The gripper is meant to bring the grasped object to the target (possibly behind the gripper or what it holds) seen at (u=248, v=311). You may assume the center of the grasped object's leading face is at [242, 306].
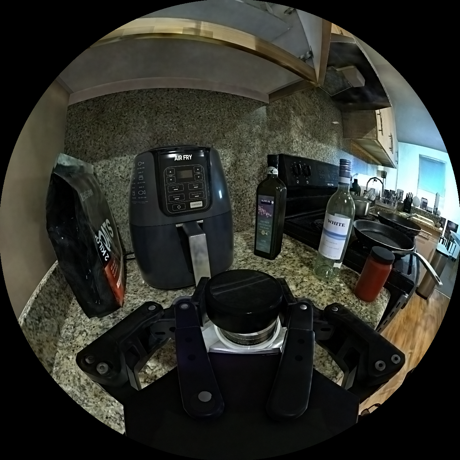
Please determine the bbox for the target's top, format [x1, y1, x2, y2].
[217, 290, 279, 337]

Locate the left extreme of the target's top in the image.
[217, 308]

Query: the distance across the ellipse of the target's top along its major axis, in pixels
63

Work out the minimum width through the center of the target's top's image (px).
47

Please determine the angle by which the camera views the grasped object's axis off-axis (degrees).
49

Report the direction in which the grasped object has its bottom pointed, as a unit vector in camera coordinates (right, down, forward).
[0.01, 0.97, 0.24]

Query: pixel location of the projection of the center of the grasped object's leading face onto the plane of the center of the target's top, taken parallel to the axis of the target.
[242, 311]

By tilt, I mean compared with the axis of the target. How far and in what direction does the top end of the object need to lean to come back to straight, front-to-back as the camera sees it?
8° toward the camera

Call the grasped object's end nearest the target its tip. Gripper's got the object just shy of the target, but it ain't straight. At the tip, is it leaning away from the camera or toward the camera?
Toward

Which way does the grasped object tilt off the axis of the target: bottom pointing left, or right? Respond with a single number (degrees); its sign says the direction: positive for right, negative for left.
1

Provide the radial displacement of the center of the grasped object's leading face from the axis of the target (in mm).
4.7
